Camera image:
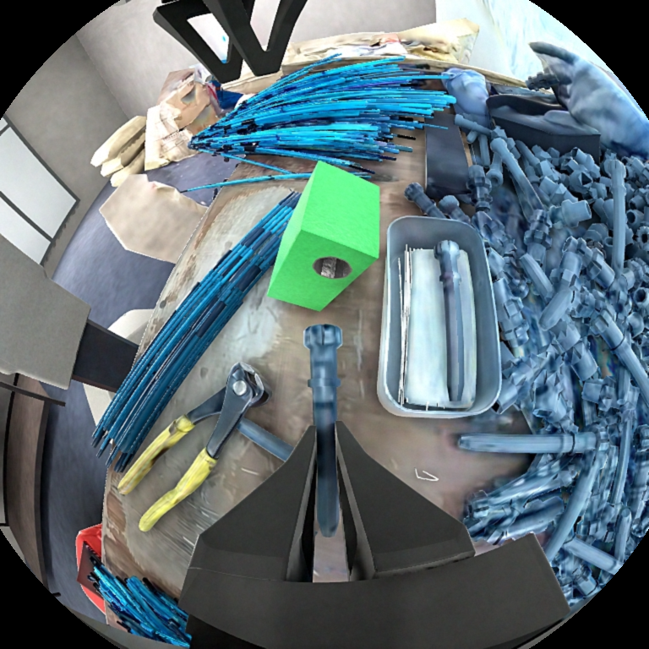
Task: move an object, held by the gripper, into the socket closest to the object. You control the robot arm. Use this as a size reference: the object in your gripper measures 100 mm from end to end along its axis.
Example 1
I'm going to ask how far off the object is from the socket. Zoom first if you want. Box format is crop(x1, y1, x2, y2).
crop(220, 210, 480, 470)
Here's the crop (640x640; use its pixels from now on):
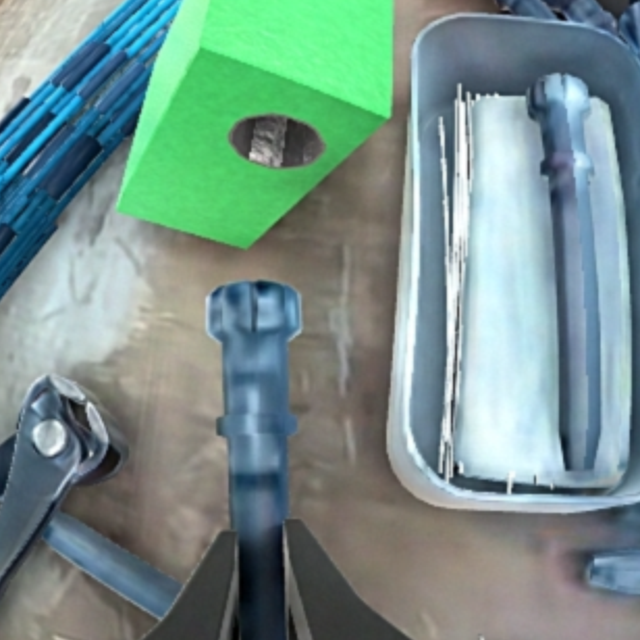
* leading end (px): (253, 290)
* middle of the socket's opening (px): (276, 143)
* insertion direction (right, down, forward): [0.13, -0.92, 0.37]
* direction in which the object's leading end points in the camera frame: [-0.03, -0.96, 0.28]
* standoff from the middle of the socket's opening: 31.0 mm
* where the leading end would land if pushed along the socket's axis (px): (272, 153)

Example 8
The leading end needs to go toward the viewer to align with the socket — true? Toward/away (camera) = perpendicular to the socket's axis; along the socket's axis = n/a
yes

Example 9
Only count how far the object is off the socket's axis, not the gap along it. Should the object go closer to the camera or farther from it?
Closer

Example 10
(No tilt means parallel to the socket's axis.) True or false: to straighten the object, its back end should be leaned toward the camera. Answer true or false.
true

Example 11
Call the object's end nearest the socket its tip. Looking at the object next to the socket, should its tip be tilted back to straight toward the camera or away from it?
Its tip should be tilted back away from the camera.

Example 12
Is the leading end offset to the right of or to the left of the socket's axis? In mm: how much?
0.4 mm left
